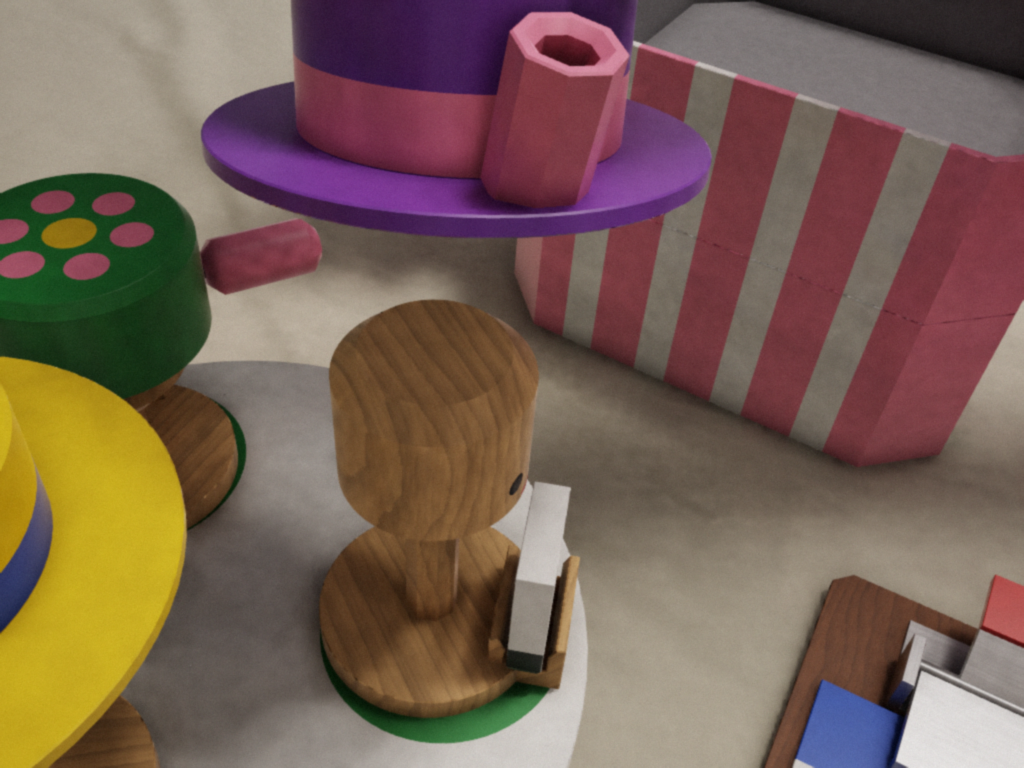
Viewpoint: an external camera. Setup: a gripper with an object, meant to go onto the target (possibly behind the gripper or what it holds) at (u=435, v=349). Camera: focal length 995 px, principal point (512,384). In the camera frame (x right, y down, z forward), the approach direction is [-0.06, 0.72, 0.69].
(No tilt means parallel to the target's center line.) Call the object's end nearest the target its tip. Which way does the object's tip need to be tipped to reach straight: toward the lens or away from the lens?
Away from the lens, by 14°.
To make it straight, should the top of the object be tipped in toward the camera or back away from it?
It should be tipped 14 degrees in toward the camera.
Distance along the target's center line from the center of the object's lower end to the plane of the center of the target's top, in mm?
39.0 mm
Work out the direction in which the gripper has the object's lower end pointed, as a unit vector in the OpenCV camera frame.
[-0.06, 0.87, 0.49]
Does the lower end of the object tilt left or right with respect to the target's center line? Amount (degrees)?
0°
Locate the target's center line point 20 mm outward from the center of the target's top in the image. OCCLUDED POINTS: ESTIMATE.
(436,259)
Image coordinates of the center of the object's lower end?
(460,147)
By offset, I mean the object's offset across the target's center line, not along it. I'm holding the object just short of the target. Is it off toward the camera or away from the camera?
It's off away from the camera.
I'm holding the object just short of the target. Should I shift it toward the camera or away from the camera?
I should shift it toward the camera.
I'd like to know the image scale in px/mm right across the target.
5.6
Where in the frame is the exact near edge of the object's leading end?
(461,238)
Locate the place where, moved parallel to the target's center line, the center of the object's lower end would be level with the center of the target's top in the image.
(454,337)
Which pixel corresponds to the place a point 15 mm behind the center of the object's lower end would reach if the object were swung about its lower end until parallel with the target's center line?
(462,55)
